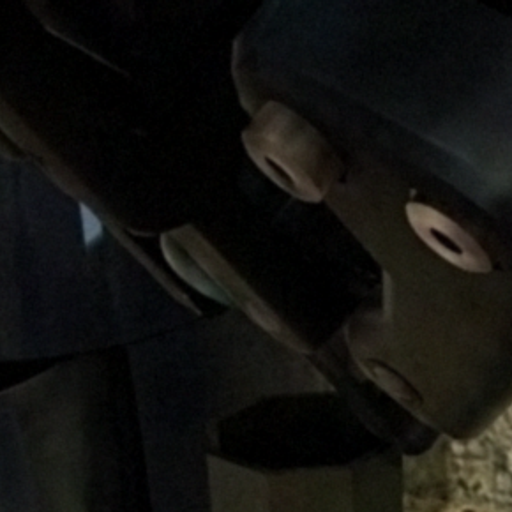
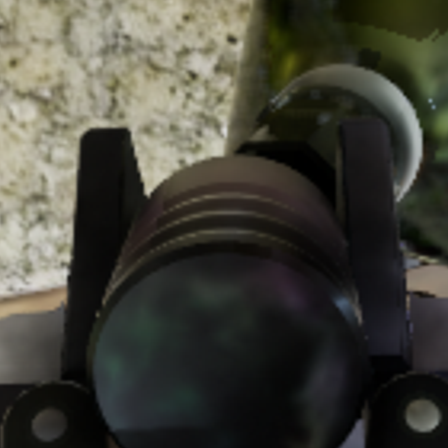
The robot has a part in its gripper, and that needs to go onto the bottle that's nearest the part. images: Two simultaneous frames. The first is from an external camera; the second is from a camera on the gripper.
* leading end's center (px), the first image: [294, 252]
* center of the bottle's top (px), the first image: [303, 430]
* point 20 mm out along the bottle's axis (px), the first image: [295, 277]
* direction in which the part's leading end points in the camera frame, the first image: [-0.20, 0.76, 0.62]
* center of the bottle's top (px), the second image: [279, 214]
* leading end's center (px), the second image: [237, 262]
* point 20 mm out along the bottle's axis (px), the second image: [243, 255]
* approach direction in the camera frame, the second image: [0.28, -0.32, 0.90]
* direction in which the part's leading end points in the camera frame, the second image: [0.01, -0.36, 0.93]
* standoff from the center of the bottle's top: 23.0 mm
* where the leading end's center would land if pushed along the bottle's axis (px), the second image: [279, 213]
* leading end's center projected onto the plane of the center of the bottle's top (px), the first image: [303, 430]
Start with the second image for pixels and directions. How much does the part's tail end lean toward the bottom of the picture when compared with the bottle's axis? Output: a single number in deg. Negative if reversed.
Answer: 1
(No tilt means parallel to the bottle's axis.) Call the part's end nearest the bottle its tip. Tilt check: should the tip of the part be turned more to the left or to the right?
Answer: right
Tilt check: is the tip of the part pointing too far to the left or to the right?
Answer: left
